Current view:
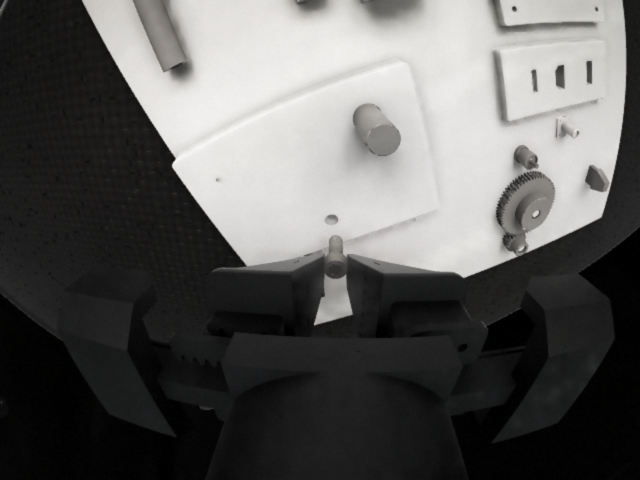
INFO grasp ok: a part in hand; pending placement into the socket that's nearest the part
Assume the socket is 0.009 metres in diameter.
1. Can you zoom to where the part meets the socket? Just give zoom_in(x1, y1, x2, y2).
zoom_in(280, 210, 380, 310)
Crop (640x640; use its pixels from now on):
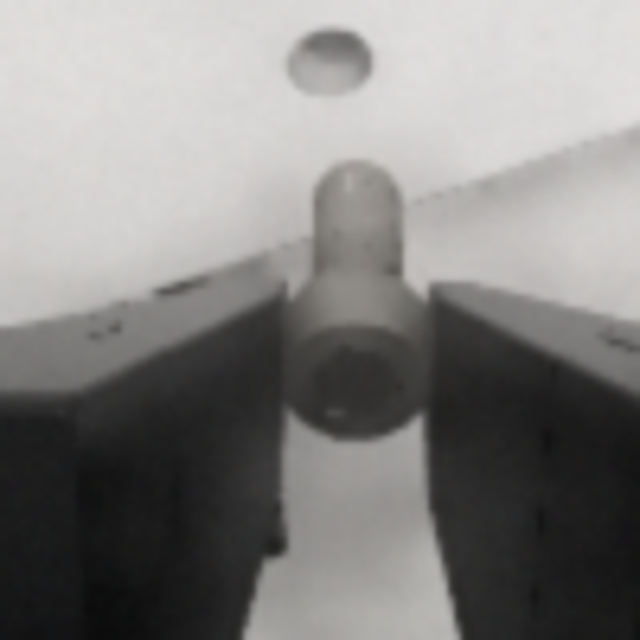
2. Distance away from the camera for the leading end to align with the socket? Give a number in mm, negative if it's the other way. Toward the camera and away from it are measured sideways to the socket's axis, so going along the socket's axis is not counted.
2
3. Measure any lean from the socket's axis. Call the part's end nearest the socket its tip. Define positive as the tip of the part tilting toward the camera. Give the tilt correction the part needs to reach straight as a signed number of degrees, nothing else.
8
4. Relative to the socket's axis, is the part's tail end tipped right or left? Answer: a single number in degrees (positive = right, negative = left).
-5
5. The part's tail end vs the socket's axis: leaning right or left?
Left
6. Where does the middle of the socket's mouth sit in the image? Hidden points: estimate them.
(330,65)
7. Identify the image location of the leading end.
(357,196)
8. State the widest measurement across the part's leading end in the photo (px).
87
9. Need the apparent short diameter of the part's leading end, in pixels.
72
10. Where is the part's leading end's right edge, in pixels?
(401,191)
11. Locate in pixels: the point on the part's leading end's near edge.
(352,159)
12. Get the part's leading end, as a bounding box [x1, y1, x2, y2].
[314, 159, 400, 231]
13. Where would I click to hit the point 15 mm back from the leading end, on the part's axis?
(356,289)
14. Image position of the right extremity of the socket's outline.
(372,58)
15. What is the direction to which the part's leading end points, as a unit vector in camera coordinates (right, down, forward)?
[0.05, -0.55, 0.84]
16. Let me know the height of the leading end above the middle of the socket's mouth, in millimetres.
23
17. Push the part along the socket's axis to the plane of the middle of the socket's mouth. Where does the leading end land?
(334,50)
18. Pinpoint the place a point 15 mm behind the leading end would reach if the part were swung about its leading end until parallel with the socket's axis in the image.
(375,306)
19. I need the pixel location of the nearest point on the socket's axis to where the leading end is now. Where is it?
(353,210)
